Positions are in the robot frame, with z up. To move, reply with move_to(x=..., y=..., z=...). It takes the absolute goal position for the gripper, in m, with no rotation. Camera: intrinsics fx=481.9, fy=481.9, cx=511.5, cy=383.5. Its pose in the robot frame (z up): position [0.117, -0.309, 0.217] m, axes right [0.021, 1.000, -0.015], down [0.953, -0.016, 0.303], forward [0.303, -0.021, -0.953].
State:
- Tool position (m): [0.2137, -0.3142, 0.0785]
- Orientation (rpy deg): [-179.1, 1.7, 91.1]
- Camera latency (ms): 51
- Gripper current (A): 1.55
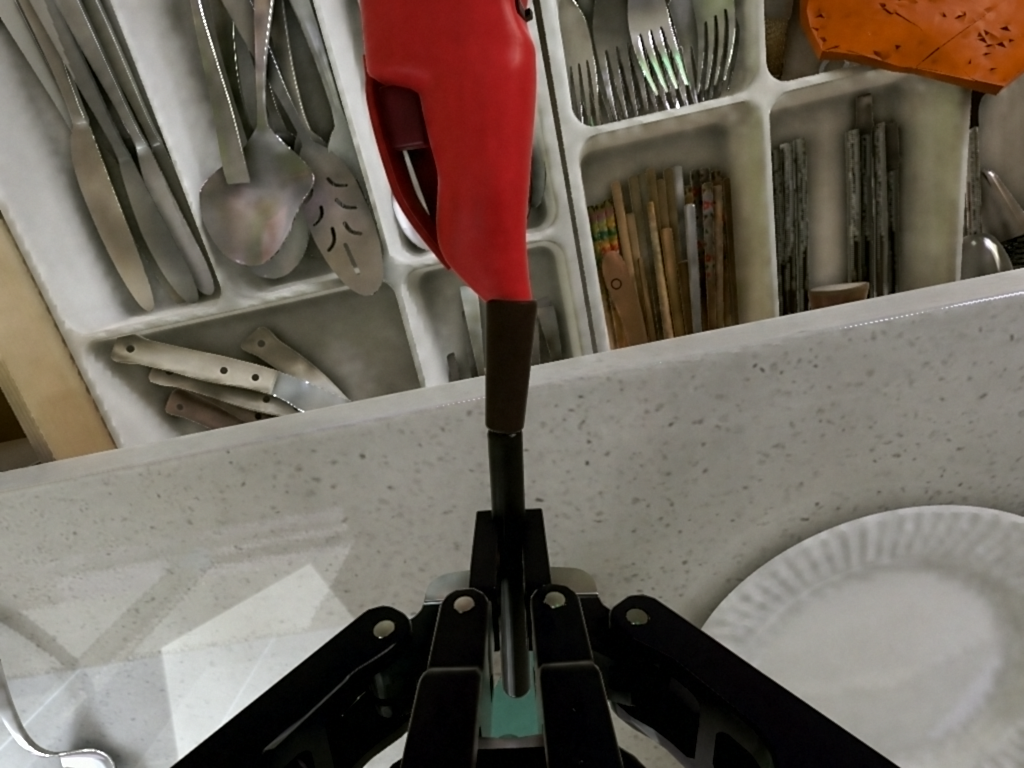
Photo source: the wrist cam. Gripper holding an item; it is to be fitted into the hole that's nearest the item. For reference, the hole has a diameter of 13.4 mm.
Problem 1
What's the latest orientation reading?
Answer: [-179.1, 1.7, 91.1]
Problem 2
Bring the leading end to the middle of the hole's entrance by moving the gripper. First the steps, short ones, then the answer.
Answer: Now at [0.2137, -0.3142, 0.0785]
Move by [0.0316, -0.0037, 0.0004]
x: 0.2137 + 0.0316 = 0.2453
y: -0.3142 - 0.0037 = -0.3179
z: 0.0785 + 0.0004 = 0.0789
Final answer: move_to(x=0.2453, y=-0.3179, z=0.0789)
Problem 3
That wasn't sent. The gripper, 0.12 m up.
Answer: move_to(x=0.2137, y=-0.3142, z=0.1985)
